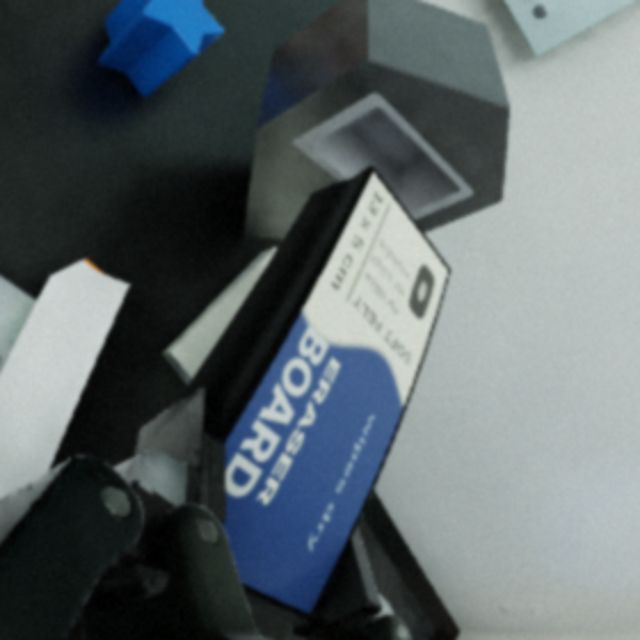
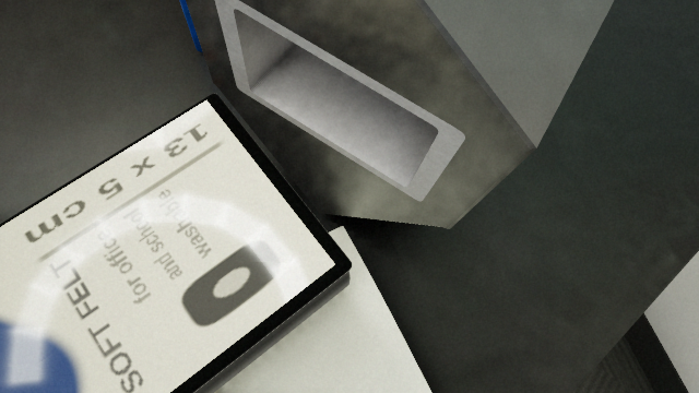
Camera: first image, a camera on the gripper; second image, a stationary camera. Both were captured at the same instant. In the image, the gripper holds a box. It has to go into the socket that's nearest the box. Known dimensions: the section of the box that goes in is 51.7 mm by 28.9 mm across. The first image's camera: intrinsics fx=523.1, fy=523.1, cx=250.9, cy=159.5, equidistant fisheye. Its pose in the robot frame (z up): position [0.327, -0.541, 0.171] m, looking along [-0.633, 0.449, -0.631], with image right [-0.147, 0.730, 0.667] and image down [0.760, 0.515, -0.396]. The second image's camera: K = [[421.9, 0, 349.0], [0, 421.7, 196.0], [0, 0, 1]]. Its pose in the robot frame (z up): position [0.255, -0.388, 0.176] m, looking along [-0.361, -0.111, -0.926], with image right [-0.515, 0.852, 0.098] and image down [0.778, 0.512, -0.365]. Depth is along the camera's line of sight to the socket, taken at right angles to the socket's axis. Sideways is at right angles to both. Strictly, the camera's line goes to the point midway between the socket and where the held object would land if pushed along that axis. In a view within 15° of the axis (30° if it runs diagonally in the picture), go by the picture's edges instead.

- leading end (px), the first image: [383, 231]
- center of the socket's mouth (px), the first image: [388, 169]
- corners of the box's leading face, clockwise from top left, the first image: [311, 190], [373, 162], [453, 269], [390, 286]
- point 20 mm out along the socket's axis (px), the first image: [388, 212]
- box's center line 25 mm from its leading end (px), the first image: [361, 281]
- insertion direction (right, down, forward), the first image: [0.17, -0.75, 0.64]
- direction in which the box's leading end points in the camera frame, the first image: [0.45, -0.57, 0.69]
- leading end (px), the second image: [288, 192]
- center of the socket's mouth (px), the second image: [329, 107]
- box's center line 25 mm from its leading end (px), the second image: [201, 254]
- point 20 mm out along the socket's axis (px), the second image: [283, 164]
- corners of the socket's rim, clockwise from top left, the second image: [232, 6], [441, 130], [407, 188], [250, 91]
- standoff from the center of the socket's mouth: 23.6 mm
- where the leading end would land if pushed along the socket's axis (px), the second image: [340, 125]
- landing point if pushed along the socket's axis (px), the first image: [384, 179]
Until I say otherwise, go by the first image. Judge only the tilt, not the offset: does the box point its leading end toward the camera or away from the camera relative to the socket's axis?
away
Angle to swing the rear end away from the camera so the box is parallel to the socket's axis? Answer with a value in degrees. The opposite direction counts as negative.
+12
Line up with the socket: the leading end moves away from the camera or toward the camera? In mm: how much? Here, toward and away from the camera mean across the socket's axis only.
toward, 6.2 mm
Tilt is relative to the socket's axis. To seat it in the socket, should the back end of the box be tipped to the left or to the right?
right
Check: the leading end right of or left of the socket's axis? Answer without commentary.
left
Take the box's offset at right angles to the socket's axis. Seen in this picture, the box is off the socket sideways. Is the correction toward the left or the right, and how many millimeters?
Toward the right, 1.7 mm
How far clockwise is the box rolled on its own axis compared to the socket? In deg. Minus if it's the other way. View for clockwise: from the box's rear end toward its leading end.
-1
